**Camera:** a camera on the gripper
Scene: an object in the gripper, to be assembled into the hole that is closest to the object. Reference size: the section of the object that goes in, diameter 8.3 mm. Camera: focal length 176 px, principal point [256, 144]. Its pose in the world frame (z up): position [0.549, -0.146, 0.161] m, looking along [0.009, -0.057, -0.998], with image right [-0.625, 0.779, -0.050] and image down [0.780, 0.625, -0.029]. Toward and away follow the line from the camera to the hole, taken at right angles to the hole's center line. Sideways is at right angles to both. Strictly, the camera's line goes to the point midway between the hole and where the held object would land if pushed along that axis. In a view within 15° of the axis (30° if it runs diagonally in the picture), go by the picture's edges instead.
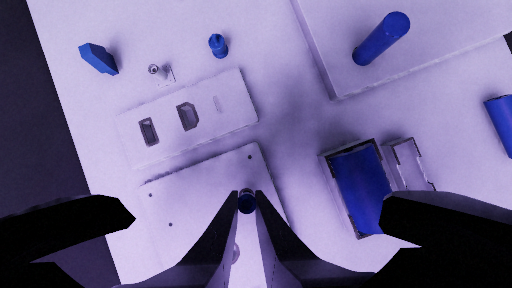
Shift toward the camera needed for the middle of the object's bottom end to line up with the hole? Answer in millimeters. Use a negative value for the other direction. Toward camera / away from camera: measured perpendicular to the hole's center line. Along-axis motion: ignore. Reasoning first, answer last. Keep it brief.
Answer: Leading end at [246, 196], hole at [246, 195]
Gap along the axis ≈ 5.4 mm
Pushed straight in, it lands at [247, 195]
Its miss has a component of 0.7 px toward the camera
Scale that way ≈ 1.21 px/mm
Offset = 0.7 / 1.21 = 0.6 mm
So: -0.6

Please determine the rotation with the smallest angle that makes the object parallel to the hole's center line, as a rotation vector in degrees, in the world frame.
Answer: [1, 8, 0]

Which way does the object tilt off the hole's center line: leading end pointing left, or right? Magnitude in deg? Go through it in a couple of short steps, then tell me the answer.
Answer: Leading end at [246, 196]
20 mm back along its center line: [246, 201]
If it were straight, that would be at [243, 204]
The difference has a component of 1.5 px right
At about 1.47 px/mm, that's 1.5 / 1.47 = 1.0 mm
Its tail end leans asin(1.0 / 20) = 3° that way, so its leading end points left
So: 3 degrees left

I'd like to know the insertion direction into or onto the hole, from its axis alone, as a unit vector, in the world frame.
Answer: [0.00, 0.00, -1.00]

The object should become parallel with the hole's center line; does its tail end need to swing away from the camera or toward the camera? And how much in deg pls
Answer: 8 degrees away

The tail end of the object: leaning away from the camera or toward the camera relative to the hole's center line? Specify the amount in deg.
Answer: 8 degrees toward

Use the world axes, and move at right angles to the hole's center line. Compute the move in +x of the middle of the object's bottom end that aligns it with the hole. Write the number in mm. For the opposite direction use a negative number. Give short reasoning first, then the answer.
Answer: Move right ≈ -0.2 mm, along [-0.30, 0.95, 0.00]
Move away from the camera ≈ 0.6 mm, along [0.95, 0.30, 0.00]
x: -0.2 × -0.3 + 0.6 × 0.95 = 0.6 mm
So: 0.6

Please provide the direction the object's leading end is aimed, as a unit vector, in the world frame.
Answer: [0.14, -0.01, -0.99]

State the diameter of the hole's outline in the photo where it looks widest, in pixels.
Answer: 11

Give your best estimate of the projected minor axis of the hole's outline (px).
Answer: 11

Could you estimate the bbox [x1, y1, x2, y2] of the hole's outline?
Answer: [241, 190, 251, 201]

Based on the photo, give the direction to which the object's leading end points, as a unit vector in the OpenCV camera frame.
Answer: [-0.05, 0.13, 0.99]

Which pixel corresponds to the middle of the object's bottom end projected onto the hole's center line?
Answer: [245, 197]
